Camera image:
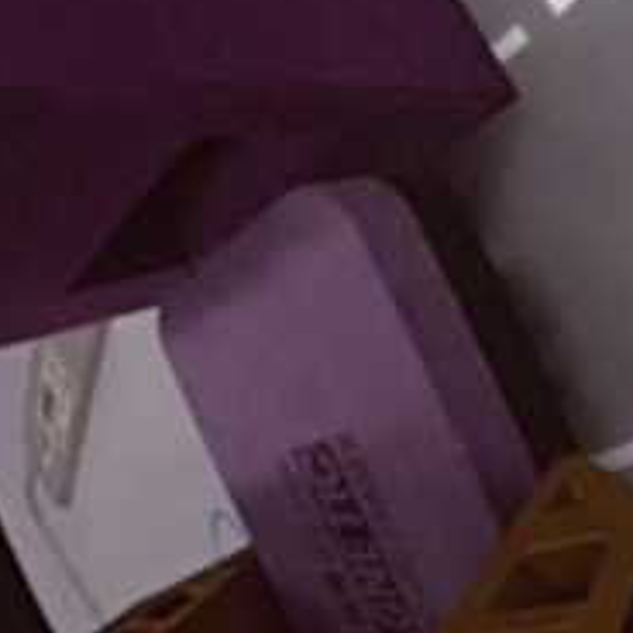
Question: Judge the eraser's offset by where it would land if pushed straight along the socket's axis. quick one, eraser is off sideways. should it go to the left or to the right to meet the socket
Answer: to the left

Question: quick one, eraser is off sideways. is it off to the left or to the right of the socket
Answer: to the right
